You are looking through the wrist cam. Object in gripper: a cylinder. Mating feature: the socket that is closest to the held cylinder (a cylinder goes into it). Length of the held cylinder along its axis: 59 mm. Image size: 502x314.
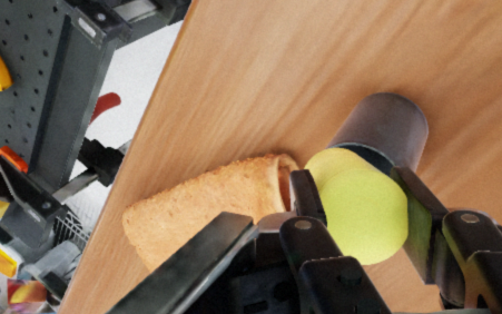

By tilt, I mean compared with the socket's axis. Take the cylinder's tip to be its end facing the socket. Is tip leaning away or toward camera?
away

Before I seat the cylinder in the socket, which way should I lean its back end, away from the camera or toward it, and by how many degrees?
Away from the camera, by 32 degrees.

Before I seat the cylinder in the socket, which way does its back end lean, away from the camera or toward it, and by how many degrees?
Toward the camera, by 32 degrees.

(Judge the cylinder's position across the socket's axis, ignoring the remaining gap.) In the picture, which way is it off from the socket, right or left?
left

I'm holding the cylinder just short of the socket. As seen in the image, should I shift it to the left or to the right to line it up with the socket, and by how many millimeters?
To the right, 8.7 mm

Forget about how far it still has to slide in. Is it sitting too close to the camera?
Yes

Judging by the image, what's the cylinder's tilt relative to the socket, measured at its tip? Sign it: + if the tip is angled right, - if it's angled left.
-13°

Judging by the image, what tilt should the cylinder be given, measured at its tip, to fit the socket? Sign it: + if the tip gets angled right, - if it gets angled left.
13°

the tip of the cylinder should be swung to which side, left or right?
right
